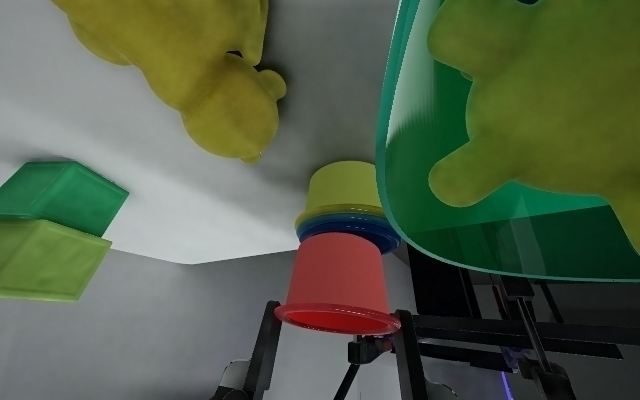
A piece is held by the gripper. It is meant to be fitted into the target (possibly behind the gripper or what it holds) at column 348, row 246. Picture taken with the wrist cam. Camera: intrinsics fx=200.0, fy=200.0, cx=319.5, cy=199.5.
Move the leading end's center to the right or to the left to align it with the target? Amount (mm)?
7 mm right

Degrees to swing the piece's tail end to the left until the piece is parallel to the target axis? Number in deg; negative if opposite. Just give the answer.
-0.7

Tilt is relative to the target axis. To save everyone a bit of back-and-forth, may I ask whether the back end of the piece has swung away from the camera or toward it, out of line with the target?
Toward

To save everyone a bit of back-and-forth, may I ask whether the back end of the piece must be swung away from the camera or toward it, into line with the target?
Away

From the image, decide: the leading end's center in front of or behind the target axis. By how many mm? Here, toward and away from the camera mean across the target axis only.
Can't tell exactly from this view: probably between 14 mm in front and 4 mm in front. A closer look or another angle would help.
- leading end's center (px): [338, 251]
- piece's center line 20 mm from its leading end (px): [337, 281]
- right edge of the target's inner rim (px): [391, 248]
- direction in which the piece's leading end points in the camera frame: [0.10, -0.76, 0.64]
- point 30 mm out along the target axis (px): [347, 290]
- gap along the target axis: 7 mm
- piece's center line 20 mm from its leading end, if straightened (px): [337, 282]
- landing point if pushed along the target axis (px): [338, 242]
